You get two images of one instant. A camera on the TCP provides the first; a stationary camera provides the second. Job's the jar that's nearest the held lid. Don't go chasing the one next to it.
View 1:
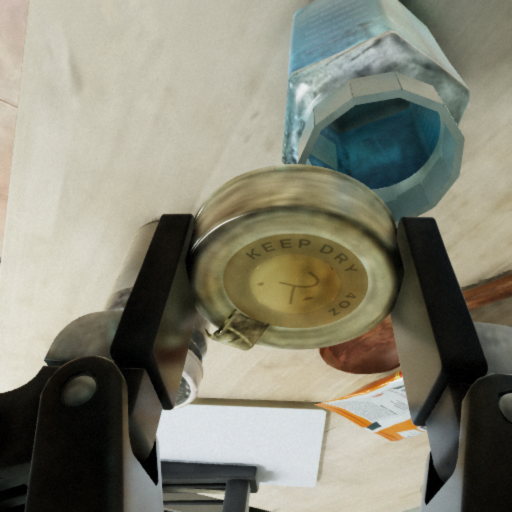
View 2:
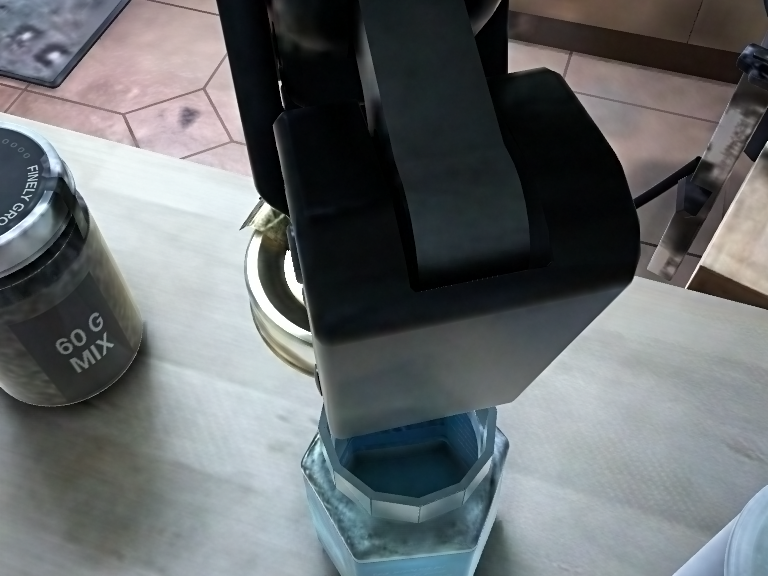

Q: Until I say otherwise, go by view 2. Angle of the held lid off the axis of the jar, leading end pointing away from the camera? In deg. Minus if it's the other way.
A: +1
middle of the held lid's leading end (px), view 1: (291, 250)
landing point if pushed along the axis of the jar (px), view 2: (360, 344)
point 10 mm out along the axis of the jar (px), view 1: (383, 191)
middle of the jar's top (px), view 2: (408, 418)
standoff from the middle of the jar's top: 2.4 cm
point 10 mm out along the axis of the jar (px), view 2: (409, 399)

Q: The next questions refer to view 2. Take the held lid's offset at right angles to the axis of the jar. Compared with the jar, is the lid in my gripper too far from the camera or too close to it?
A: It's too far from the camera.
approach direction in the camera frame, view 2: [0.00, 0.57, 0.82]
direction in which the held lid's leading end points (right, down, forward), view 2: [0.02, 0.56, 0.83]
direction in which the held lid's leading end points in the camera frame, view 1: [0.07, -0.70, 0.71]

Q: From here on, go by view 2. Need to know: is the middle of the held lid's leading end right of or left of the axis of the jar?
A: left

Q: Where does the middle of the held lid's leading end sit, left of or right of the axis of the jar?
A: left
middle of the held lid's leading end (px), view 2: (357, 289)
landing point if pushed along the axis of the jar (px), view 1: (293, 191)
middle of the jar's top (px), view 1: (378, 169)
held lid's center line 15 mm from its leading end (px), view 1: (291, 299)

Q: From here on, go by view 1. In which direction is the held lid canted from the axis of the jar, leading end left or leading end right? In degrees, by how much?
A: 0°
